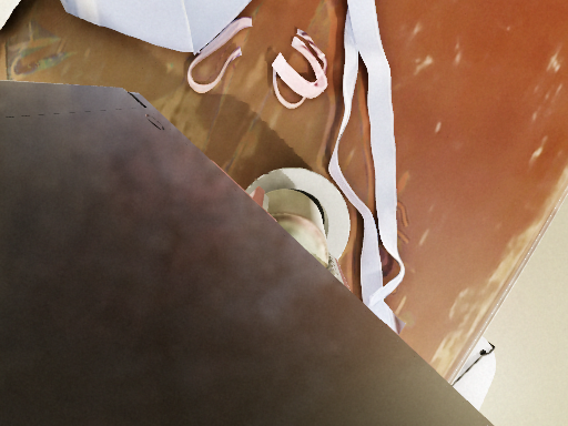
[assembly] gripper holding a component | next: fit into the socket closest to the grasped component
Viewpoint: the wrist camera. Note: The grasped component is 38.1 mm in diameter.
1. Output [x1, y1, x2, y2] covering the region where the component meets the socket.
[200, 120, 390, 310]
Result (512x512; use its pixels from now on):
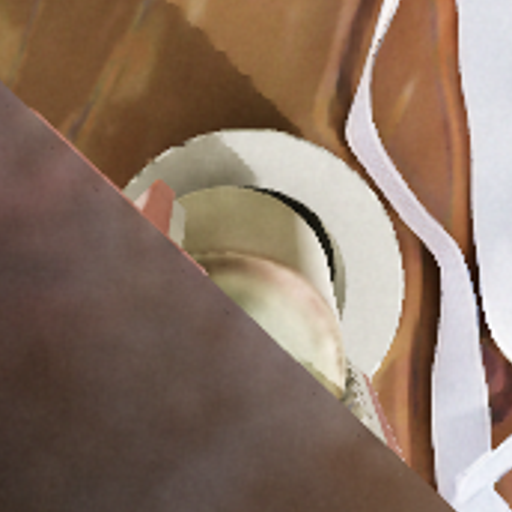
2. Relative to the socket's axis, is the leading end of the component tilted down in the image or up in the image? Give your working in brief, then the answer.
Leading end at (227, 283)
10 mm back along its center line: (226, 301)
If it were straight, that would be at (227, 291)
The difference has a component of 10.8 px down in the image
At about 5.53 px/mm, that's 10.8 / 5.53 = 2.0 mm
Its back end leans asin(2.0 / 10) = 12° that way, so its leading end points up in the image
Answer: up
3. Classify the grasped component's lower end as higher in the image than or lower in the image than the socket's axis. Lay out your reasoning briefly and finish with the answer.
Leading end at (227, 283), socket at (247, 286)
Gap along the axis ≈ 6.8 mm
Pushed straight in, it lands at (227, 278)
Its miss has a component of 8.1 px up in the image
Scale that way ≈ 5.11 px/mm
Offset = 8.1 / 5.11 = 1.6 mm
Answer: higher
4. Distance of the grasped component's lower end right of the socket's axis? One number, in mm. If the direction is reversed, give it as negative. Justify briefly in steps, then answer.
Leading end at (227, 283), socket at (247, 286)
Gap along the axis ≈ 6.8 mm
Pushed straight in, it lands at (227, 278)
Its miss has a component of 19.2 px left
Scale that way ≈ 5.13 px/mm
Offset = 19.2 / 5.13 = 3.7 mm
Answer: -3.7
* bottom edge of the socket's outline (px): (246, 385)
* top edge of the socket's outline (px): (247, 186)
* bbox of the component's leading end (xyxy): [127, 185, 328, 375]
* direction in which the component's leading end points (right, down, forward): [0.02, -0.30, 0.95]
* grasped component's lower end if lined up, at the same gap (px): (247, 291)
